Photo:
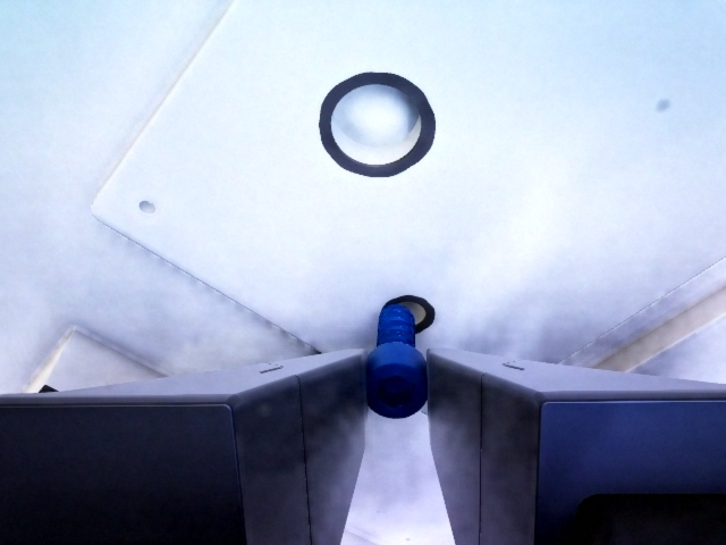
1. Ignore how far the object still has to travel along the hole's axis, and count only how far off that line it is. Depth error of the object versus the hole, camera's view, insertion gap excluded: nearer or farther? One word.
nearer
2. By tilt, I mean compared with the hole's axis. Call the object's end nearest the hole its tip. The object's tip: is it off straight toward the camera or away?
Away, by 16°.
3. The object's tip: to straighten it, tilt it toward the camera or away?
Toward, by 16°.
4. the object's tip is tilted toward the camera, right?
no
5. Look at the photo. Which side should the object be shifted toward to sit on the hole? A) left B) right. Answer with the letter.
B
